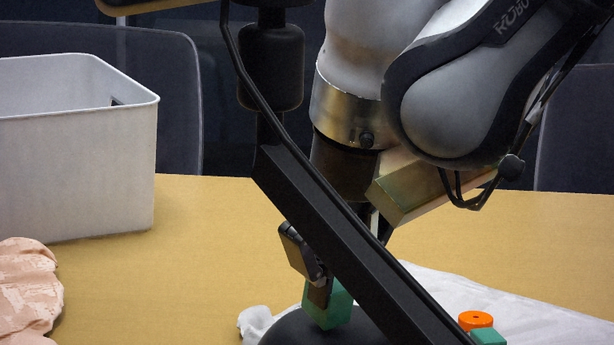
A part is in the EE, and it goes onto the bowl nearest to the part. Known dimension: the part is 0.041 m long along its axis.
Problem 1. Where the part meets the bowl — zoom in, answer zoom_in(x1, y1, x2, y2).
zoom_in(180, 125, 400, 345)
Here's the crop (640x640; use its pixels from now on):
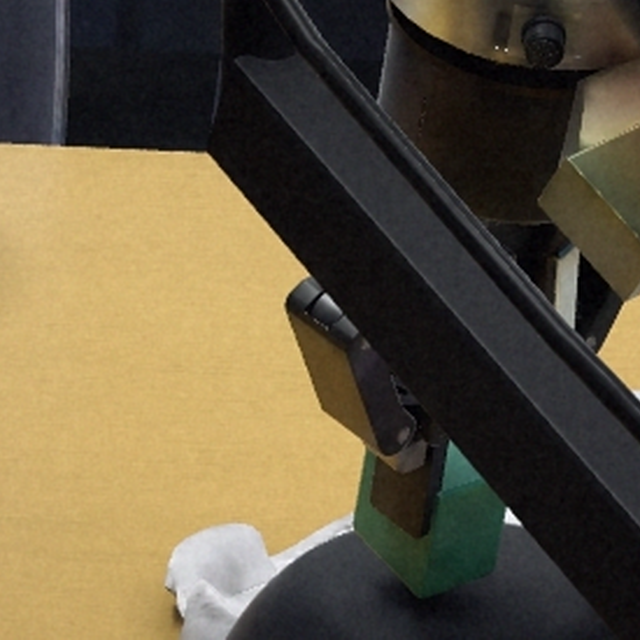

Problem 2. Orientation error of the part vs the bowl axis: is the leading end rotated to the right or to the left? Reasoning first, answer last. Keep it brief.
Leading end at (422, 551)
10 mm back along its center line: (426, 526)
If it were straight, that would be at (423, 521)
The difference has a component of 4.0 px to the right
At about 3.3 px/mm, that's 4.0 / 3.3 = 1.2 mm
Its top leans asin(1.2 / 10) = 7° that way, so its leading end points to the left
So: Left

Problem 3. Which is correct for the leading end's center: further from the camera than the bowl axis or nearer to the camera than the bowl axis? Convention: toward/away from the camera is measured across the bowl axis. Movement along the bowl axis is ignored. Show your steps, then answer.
Leading end at (422, 551), bowl at (459, 573)
Gap along the axis ≈ 12.7 mm
Pushed straight on, it lands at (420, 590)
Its miss has a component of 18.6 px nearer to the camera
Scale that way ≈ 1.29 px/mm
Offset = 18.6 / 1.29 = 14.4 mm
So: Nearer

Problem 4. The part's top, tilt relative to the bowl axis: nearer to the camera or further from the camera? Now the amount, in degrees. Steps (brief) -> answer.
If it were straight, the part would be seen about 67° from end-on
It's seen about 50° from end-on
Its top leans 67 - 50 = 17° nearer to the camera, so its leading end points further from the camera
So: Nearer, 17°
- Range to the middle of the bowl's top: 127.0 cm
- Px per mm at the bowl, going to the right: 3.2
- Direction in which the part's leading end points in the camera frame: [-0.14, 0.81, 0.57]
